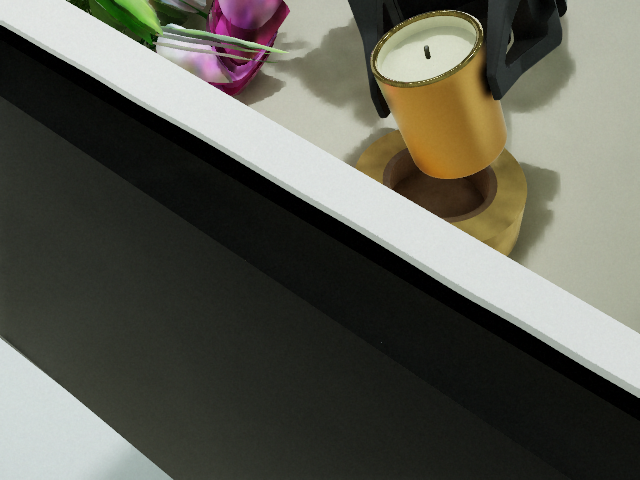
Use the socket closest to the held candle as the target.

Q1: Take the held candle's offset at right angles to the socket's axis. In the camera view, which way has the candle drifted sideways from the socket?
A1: To the right

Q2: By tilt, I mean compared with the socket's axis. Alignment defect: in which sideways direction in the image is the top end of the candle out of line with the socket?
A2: Left

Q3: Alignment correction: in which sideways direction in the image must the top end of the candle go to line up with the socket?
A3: Right

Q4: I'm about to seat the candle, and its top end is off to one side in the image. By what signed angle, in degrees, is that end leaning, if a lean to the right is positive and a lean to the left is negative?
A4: -20°
